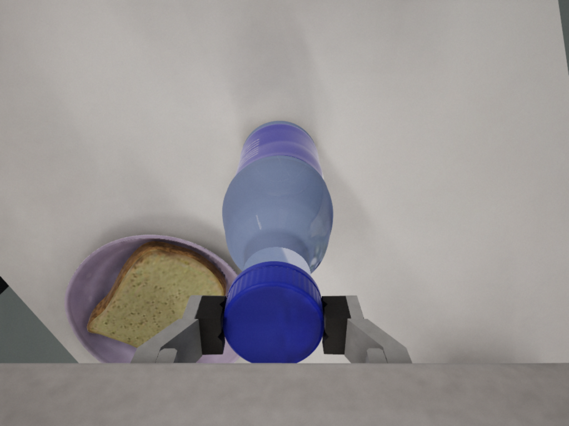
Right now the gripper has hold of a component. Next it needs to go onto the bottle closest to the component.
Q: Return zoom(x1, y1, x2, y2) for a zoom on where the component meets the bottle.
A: zoom(190, 220, 360, 390)
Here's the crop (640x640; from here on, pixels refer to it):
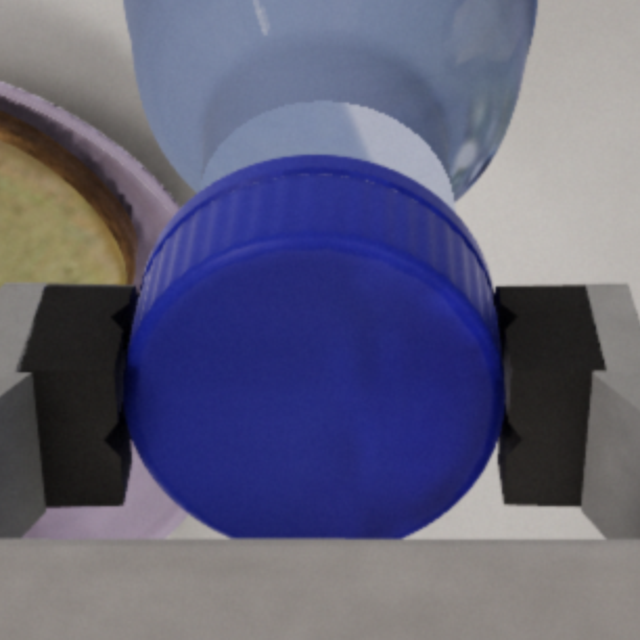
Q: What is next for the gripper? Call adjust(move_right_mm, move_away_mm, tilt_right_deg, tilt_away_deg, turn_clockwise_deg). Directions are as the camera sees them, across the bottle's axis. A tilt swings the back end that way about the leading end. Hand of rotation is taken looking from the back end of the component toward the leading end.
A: adjust(1.2, 6.6, 1, 6, 0)
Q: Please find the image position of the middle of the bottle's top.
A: (328, 211)
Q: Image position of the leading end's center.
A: (317, 312)
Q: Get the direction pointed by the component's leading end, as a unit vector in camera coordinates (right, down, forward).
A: [0.00, -0.32, 0.95]
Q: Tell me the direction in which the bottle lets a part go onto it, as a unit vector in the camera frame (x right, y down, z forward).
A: [-0.01, -0.42, 0.91]
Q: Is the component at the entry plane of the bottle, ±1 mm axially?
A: no
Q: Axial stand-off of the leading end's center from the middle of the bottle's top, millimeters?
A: 30 mm
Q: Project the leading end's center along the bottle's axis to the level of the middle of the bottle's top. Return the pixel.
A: (319, 169)
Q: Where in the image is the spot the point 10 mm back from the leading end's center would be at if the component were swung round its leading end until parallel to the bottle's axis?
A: (316, 370)
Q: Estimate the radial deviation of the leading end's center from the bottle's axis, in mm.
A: 7 mm
